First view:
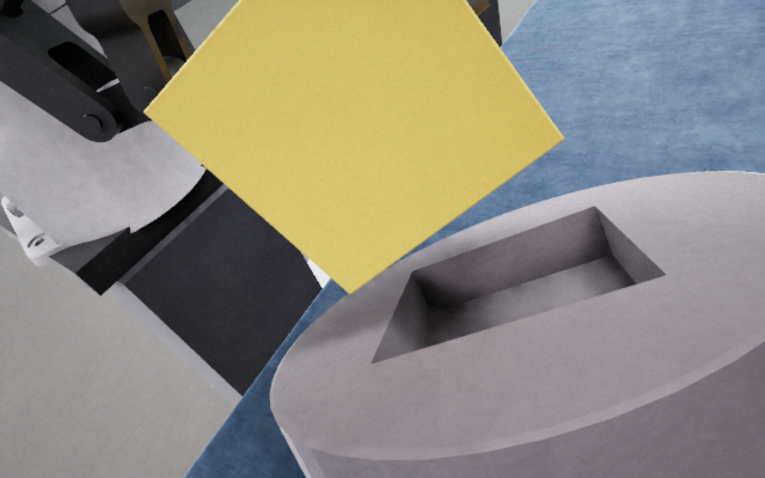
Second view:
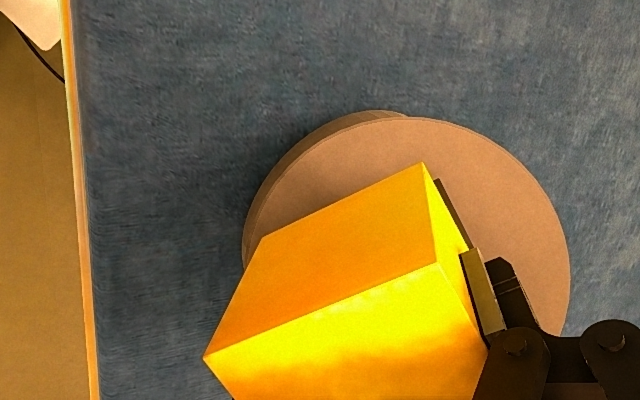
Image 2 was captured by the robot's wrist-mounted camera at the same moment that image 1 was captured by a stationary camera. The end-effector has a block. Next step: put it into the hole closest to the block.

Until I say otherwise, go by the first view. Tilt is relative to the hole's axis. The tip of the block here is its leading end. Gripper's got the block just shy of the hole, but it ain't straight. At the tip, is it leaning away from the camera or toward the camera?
Away
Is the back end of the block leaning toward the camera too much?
Yes
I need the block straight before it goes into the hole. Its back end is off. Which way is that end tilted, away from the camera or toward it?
Toward the camera.
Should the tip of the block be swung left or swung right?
It should be swung left.
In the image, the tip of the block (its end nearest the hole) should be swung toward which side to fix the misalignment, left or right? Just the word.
left
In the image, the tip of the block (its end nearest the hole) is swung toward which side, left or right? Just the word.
right
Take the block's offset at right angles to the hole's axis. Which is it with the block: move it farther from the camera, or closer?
Move it closer to the camera, 15 mm.
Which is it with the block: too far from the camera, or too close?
Too far from the camera, 15 mm.
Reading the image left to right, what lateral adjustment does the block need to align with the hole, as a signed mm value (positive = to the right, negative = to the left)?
+6 mm
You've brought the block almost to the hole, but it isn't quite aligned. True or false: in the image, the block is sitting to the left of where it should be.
True
